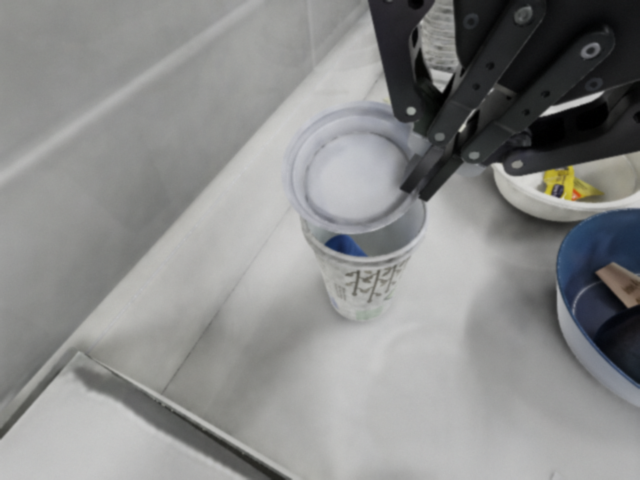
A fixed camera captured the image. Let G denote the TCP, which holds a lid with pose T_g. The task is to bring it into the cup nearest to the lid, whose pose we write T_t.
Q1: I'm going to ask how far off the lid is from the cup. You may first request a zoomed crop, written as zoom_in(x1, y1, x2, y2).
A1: zoom_in(210, 70, 470, 330)
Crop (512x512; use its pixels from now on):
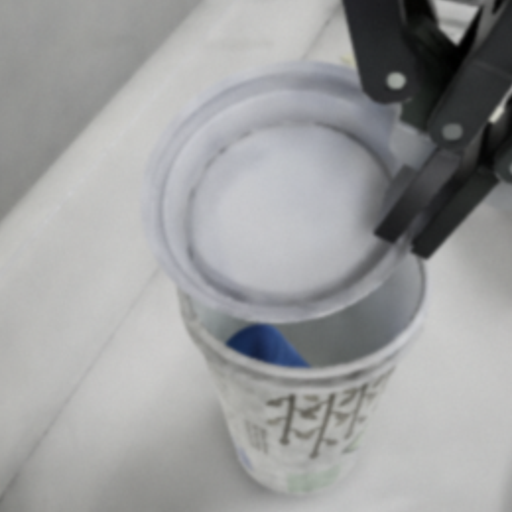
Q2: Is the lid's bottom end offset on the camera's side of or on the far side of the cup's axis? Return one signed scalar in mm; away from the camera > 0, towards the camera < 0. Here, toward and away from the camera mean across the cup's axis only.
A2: 8
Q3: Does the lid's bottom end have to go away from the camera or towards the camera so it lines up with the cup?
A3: towards
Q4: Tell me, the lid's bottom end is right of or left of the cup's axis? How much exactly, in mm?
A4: left, 5 mm
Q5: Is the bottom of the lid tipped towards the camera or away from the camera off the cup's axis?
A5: away
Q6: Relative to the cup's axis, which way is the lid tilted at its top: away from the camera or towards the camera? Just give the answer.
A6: towards
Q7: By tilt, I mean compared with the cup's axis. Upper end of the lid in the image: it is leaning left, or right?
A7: left
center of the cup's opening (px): (301, 269)
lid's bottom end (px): (287, 213)
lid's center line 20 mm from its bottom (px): (280, 183)
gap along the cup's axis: 19 mm
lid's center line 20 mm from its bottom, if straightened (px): (288, 166)
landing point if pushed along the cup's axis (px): (286, 252)
